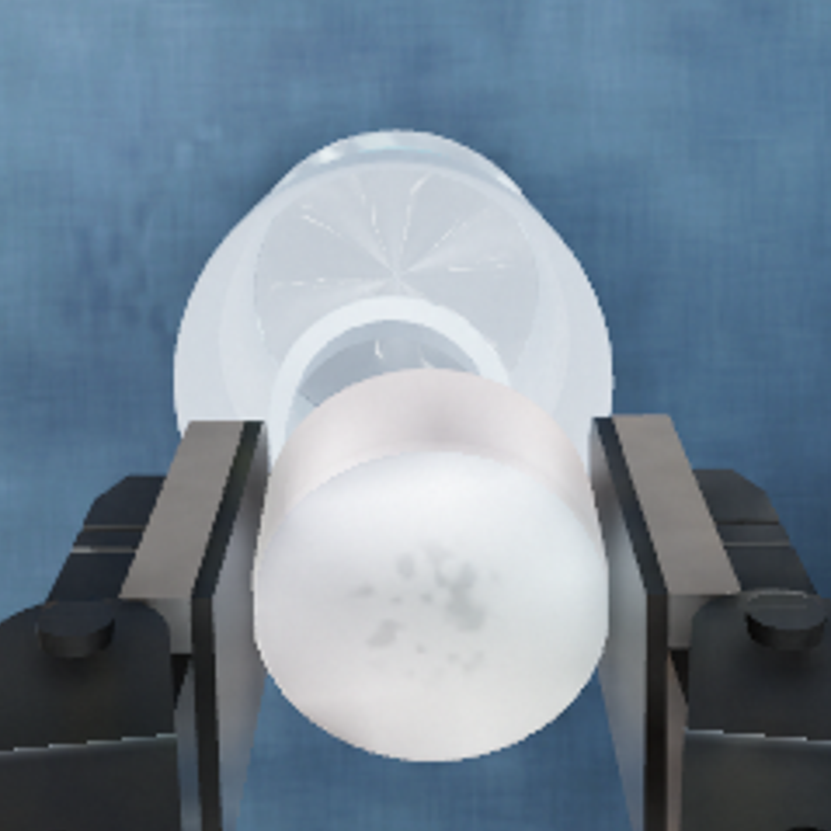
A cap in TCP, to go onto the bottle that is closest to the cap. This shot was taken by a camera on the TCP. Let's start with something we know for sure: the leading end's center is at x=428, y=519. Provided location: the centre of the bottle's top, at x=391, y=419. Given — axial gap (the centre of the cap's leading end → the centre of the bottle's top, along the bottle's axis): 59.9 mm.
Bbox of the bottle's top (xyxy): [267, 295, 516, 543]
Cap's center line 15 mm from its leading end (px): x=430, y=613
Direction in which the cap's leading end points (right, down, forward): [0.01, -0.28, 0.96]
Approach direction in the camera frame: [0.01, -0.02, 1.00]
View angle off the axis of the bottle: 11.9 deg
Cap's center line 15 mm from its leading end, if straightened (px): x=431, y=567
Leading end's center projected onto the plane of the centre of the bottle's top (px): x=421, y=390
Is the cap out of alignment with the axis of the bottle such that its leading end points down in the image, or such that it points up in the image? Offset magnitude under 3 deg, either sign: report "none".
Up
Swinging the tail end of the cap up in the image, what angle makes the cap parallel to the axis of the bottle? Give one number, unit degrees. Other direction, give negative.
15.1
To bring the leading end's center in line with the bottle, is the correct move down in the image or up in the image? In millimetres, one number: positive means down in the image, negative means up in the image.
4
